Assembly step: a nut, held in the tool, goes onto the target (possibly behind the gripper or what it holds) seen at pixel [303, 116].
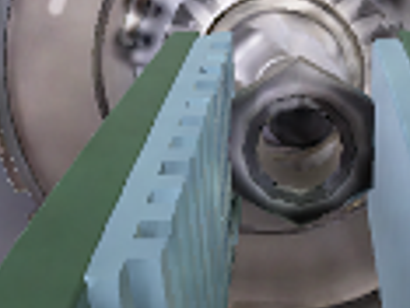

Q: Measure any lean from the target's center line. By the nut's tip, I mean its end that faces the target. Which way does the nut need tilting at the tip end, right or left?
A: Left

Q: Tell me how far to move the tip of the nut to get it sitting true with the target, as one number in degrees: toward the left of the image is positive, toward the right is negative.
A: 6.6°

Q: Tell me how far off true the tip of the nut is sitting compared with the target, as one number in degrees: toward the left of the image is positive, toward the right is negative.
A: -6.6°

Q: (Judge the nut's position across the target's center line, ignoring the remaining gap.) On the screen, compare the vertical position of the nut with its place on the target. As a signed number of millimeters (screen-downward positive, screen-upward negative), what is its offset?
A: +2.0 mm

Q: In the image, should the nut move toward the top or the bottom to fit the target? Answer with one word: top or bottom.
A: top

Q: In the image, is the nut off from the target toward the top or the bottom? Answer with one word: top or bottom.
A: bottom
